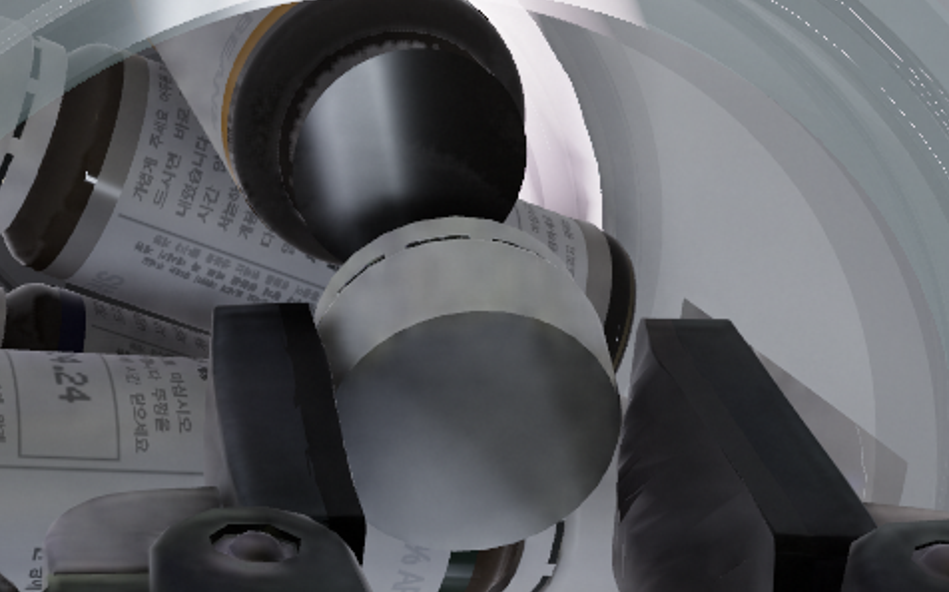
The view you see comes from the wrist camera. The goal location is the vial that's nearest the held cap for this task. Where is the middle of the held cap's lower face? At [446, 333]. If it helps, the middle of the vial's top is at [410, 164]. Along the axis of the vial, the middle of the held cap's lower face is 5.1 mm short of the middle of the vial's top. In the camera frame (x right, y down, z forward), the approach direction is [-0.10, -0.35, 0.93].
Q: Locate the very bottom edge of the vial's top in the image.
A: [403, 278]

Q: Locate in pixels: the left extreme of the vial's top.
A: [291, 168]

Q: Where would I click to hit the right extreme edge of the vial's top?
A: [528, 161]

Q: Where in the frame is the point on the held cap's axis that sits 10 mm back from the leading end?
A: [464, 408]

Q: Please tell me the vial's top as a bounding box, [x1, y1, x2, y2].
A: [293, 49, 526, 276]

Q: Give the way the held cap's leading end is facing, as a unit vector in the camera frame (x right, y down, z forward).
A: [0.02, -0.52, 0.85]

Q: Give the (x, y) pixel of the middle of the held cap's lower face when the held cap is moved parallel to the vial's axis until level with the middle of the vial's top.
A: [429, 308]

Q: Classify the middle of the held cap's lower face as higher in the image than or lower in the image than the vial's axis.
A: Lower

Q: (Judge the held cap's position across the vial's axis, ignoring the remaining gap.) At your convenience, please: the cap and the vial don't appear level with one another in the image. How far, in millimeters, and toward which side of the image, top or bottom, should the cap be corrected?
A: Toward the top, 12 mm

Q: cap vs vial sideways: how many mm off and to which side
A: 2 mm, right

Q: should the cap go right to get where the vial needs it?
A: no

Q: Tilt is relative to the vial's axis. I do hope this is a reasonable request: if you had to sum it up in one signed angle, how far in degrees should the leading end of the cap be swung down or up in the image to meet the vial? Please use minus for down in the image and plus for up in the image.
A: -11°

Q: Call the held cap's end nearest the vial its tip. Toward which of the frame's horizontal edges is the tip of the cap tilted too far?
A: Toward the top edge
